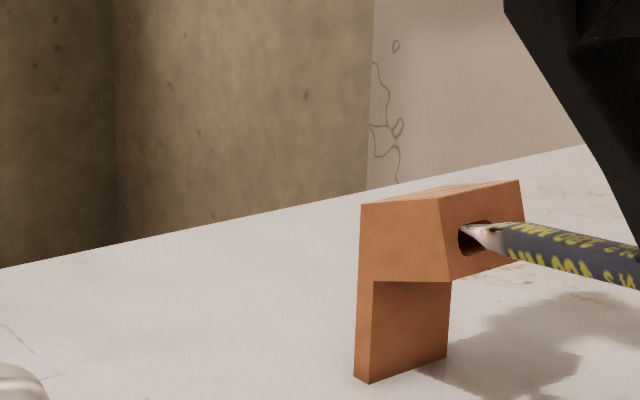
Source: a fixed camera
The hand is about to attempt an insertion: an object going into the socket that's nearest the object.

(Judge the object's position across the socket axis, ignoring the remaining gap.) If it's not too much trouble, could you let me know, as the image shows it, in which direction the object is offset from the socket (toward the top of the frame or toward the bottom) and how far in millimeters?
Toward the top of the frame, 3.1 mm

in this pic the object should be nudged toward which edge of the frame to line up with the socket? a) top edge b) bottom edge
b

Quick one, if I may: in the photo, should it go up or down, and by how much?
Down, 3.1 mm

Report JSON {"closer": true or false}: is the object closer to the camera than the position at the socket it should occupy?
{"closer": true}

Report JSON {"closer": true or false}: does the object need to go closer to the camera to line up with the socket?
{"closer": false}

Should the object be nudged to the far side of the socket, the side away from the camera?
Yes

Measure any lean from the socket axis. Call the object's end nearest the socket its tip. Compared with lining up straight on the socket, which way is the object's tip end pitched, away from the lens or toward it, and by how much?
Toward the lens, 2°

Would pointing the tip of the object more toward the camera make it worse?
Yes

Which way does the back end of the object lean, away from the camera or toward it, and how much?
Away from the camera, 2 degrees.

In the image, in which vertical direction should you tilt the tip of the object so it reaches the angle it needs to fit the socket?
Down

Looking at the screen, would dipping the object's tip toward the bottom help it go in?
Yes
